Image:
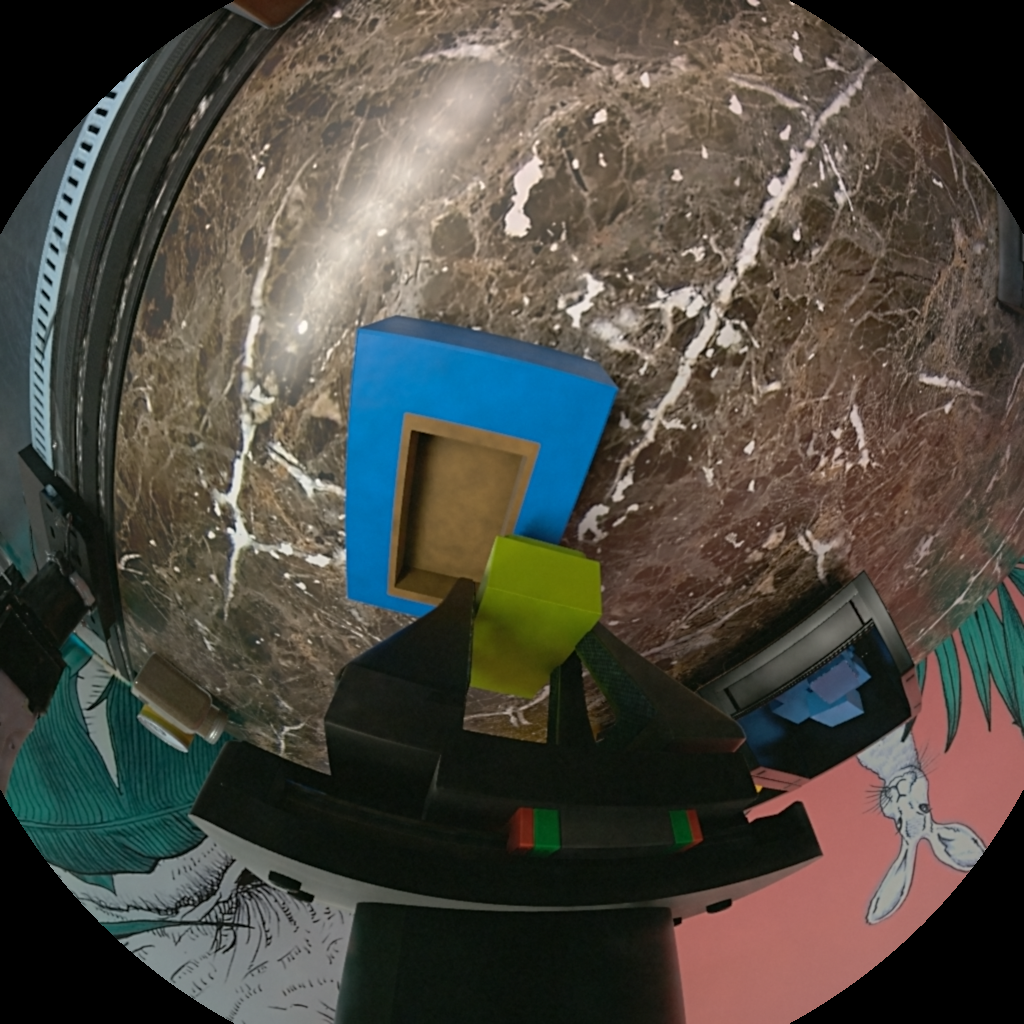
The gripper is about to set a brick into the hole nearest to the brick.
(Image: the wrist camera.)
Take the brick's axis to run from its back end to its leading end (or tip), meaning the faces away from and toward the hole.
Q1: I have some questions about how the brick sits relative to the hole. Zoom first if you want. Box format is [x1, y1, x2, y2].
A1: [320, 360, 720, 760]
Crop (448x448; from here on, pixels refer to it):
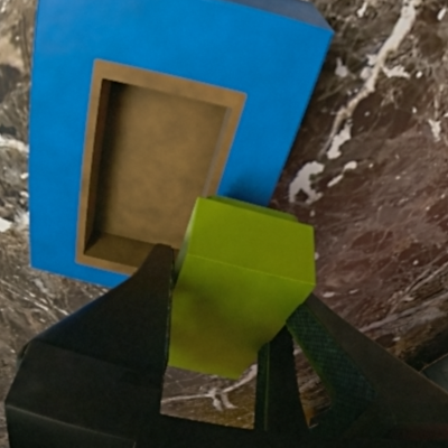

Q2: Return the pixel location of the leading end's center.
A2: (225, 265)

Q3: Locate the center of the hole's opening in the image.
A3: (146, 192)

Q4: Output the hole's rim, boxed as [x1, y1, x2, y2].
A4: [83, 77, 232, 277]

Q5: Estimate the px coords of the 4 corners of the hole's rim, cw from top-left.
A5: (101, 77), (232, 107), (182, 277), (83, 255)

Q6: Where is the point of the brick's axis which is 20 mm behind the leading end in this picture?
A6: (218, 320)

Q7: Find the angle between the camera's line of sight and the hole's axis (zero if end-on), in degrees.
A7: 37 degrees

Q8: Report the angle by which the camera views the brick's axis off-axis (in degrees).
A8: 53 degrees

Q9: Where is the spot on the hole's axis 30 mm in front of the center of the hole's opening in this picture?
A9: (127, 260)

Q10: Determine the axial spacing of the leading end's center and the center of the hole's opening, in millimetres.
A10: 10 mm

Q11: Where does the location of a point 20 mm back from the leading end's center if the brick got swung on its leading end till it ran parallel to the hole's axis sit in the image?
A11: (224, 315)

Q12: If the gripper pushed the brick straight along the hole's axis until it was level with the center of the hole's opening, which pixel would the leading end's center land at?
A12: (226, 243)

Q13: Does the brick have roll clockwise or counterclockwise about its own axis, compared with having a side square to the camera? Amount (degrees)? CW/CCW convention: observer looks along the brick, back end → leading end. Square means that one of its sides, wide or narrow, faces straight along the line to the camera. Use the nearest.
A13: Clockwise, 12 degrees

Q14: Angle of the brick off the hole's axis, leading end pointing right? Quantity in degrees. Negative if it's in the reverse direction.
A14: +3

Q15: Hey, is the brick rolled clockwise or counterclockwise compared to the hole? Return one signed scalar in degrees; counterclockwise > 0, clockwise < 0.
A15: -1

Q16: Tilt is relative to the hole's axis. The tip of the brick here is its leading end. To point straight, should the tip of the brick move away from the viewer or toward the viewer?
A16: away

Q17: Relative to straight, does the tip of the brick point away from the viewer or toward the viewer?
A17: toward

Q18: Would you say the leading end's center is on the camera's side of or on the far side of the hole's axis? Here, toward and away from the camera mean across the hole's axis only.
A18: Far side

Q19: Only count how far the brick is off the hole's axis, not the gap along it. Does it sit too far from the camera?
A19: Yes.

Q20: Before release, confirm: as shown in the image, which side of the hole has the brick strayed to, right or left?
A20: Right

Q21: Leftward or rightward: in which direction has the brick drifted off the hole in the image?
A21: Rightward
